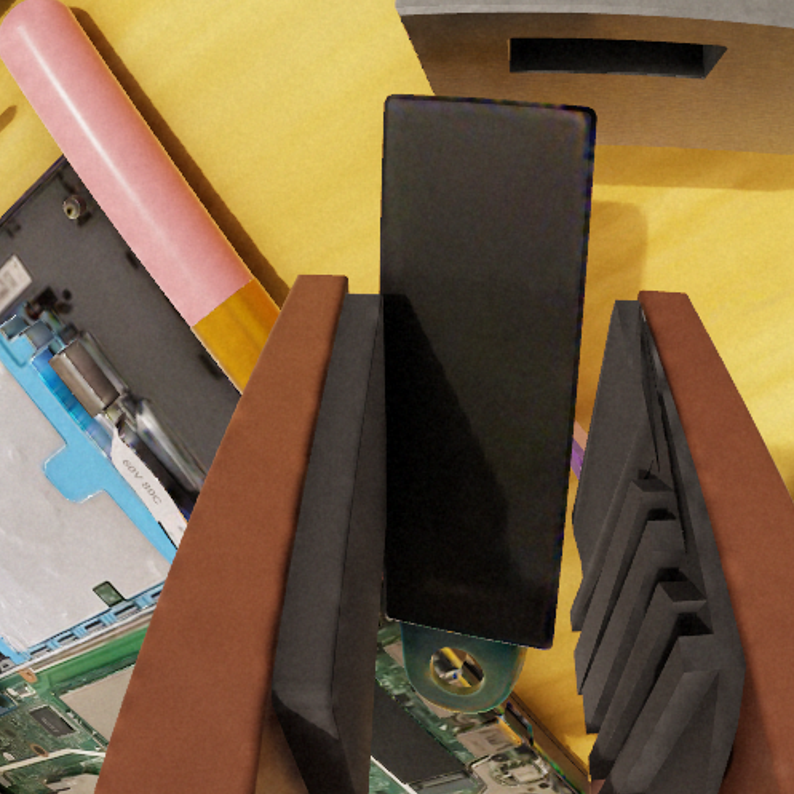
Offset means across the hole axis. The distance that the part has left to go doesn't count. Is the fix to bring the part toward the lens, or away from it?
Away from the lens, 0.9 mm.

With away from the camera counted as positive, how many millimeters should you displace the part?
0.9 mm

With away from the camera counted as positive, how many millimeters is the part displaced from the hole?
-0.9 mm

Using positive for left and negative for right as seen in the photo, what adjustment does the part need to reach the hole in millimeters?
-10.6 mm

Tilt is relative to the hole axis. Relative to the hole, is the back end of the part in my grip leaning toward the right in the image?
No

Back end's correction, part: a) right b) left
a

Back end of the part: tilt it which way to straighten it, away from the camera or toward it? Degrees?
Toward the camera, 14°

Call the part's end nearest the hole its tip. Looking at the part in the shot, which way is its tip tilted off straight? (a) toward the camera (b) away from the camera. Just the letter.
a

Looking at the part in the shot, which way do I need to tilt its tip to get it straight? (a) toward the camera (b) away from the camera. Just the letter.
b
